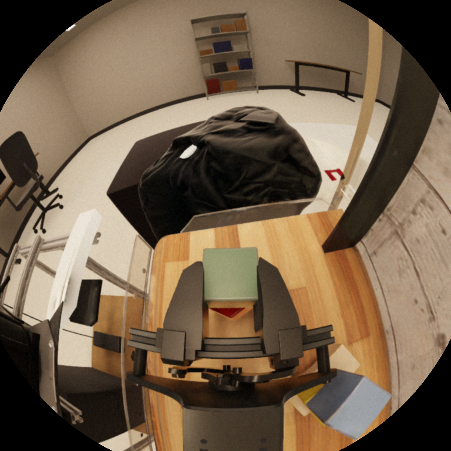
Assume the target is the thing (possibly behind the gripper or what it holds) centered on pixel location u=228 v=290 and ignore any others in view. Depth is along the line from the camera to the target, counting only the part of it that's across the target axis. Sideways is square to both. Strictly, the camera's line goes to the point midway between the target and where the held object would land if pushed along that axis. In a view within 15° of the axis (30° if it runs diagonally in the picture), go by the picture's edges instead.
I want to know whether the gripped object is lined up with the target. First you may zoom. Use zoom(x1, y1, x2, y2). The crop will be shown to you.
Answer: zoom(180, 240, 300, 360)
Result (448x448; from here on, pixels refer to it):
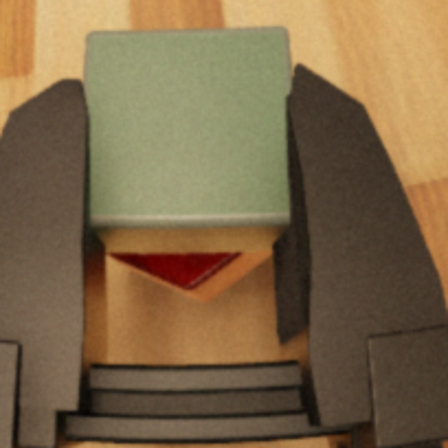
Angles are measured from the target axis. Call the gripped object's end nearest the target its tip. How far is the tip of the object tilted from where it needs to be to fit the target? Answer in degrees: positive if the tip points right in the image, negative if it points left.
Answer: -4°
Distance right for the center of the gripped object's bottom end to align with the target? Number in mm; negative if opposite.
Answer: -3.1
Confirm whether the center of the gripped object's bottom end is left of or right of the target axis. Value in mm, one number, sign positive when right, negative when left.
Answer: +3.1
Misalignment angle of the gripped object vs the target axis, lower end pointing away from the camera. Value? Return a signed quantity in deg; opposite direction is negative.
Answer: +4
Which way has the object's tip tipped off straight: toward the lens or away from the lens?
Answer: Away from the lens, by 4°.
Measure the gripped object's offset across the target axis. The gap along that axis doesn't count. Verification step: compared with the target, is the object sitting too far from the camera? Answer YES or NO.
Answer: NO
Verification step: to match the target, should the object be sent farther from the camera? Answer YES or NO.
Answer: YES
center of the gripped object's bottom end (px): (190, 172)
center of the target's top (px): (178, 187)
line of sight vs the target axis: 17 degrees
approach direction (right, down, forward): [0.15, 0.59, 0.79]
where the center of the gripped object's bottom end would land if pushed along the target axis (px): (202, 199)
